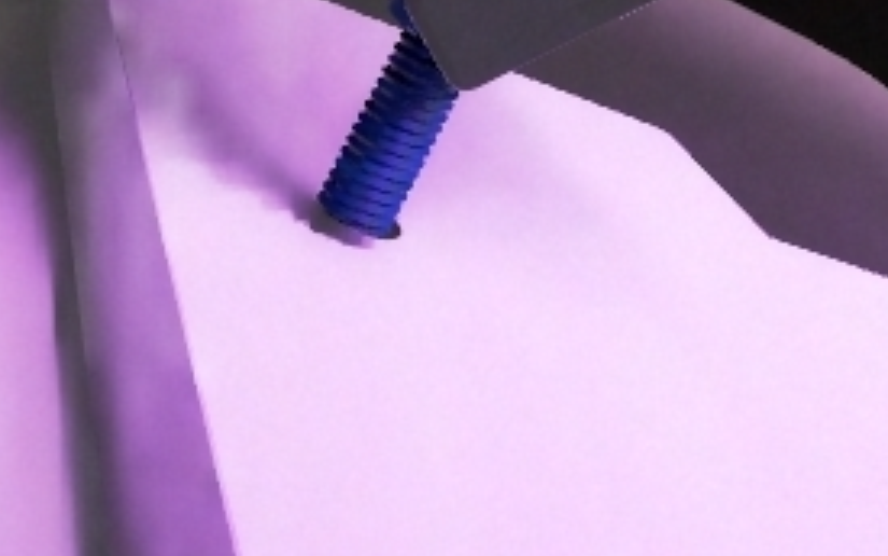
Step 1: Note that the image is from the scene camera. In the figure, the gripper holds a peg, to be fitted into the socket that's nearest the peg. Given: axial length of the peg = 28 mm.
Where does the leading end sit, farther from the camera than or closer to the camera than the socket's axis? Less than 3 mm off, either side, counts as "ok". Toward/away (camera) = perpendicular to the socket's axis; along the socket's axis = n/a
closer
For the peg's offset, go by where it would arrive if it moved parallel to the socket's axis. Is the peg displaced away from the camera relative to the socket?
No
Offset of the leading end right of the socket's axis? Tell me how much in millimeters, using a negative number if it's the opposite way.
-0.7
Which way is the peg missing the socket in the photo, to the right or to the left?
It's missing it to the left.
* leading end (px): [352, 215]
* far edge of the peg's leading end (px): [359, 203]
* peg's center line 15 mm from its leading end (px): [421, 80]
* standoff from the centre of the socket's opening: 1.9 mm
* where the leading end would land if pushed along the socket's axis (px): [343, 232]
